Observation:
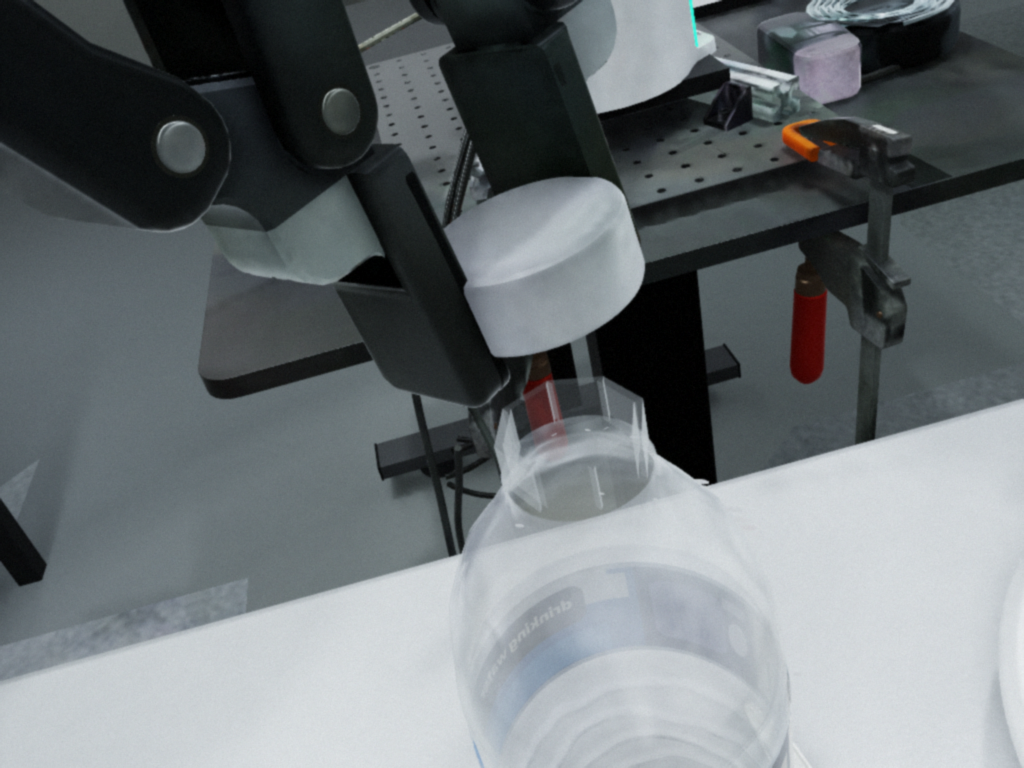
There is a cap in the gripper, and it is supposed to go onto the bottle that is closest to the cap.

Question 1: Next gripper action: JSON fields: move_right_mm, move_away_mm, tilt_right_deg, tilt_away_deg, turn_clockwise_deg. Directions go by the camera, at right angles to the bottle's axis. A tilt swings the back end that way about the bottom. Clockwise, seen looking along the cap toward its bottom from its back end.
{"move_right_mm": -0.7, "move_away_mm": -2.7, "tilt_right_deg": 8, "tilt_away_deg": -2, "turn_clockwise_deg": 0}

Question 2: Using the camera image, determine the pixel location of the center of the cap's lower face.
(547, 297)

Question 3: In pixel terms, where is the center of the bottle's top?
(568, 422)

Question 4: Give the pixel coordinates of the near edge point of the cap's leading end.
(557, 351)

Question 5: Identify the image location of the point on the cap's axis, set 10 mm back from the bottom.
(524, 238)

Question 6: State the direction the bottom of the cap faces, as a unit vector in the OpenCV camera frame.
[0.34, 0.78, 0.53]

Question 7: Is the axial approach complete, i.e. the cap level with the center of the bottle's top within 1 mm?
No

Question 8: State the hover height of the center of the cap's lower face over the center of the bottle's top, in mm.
21 mm

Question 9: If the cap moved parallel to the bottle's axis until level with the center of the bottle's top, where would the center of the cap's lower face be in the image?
(570, 411)
